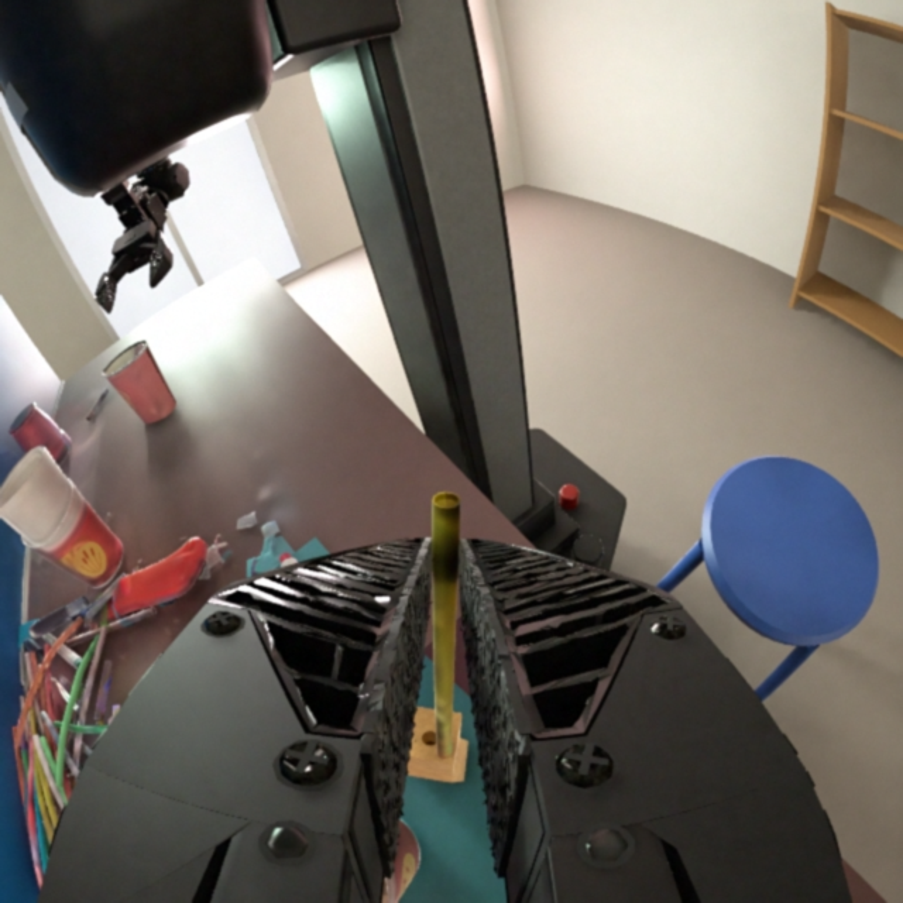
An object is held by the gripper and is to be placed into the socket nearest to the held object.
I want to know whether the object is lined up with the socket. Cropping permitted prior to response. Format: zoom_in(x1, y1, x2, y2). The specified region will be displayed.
zoom_in(370, 670, 520, 820)
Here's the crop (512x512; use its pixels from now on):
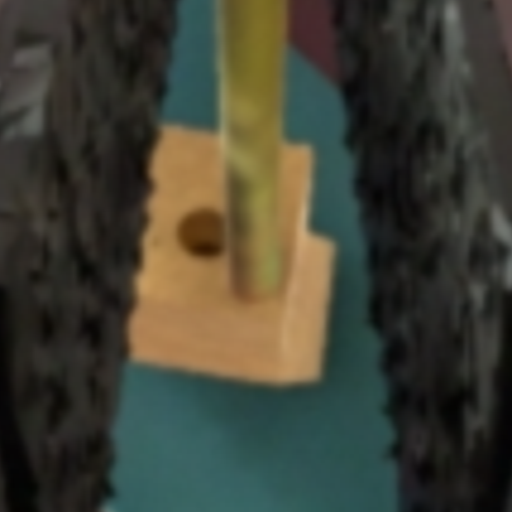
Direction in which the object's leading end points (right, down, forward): [-0.02, 0.88, 0.47]

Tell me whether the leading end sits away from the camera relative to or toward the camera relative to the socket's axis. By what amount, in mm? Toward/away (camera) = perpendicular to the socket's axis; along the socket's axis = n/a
Toward, 9 mm

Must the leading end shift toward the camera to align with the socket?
No

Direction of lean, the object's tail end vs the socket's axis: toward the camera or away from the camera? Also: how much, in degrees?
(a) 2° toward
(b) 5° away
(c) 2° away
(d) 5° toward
b

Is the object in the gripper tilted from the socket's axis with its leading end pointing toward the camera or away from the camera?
Toward
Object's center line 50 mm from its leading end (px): (254, 79)
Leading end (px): (252, 282)
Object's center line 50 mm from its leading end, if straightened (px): (256, 121)
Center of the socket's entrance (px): (204, 233)
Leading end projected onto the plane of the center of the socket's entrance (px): (252, 295)
